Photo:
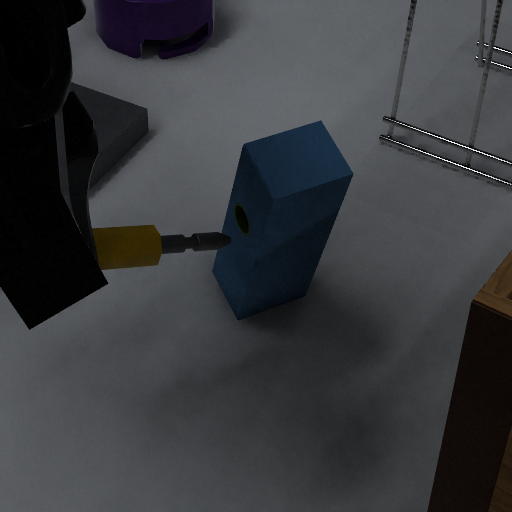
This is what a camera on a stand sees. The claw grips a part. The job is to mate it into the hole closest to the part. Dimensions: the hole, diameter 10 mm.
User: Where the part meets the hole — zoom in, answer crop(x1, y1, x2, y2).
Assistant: crop(80, 130, 270, 320)
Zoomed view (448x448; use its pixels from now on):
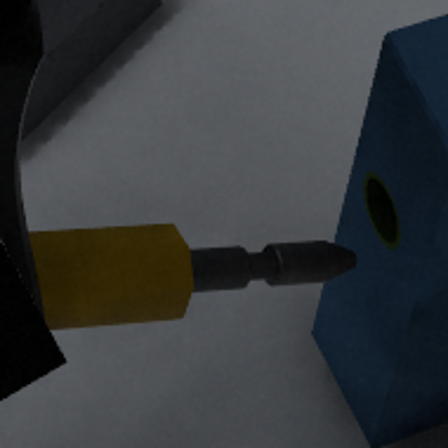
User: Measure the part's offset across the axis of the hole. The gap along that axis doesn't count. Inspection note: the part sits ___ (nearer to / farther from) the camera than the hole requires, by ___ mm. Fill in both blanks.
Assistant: Nearer to, 6 mm
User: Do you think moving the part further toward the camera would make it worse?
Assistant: Yes
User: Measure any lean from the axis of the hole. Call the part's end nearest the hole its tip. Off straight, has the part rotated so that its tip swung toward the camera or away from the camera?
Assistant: Away from the camera
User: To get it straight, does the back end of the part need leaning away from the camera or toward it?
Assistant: Away from the camera
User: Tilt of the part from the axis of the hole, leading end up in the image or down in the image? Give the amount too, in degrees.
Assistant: down, 12°
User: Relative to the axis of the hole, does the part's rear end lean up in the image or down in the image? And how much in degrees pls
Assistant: up, 12°
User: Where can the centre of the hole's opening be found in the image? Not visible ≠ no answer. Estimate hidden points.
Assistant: (381,210)
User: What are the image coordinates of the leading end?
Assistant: (353,259)
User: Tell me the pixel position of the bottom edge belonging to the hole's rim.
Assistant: (392,243)
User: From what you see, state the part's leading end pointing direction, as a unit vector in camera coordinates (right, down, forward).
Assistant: [0.83, -0.07, 0.55]
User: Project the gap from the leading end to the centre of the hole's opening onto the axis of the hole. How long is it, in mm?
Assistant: 9 mm
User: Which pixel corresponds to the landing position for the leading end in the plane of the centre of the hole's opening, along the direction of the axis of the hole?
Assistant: (407,241)
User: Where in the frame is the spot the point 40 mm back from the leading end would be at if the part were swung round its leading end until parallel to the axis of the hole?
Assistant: (92,347)
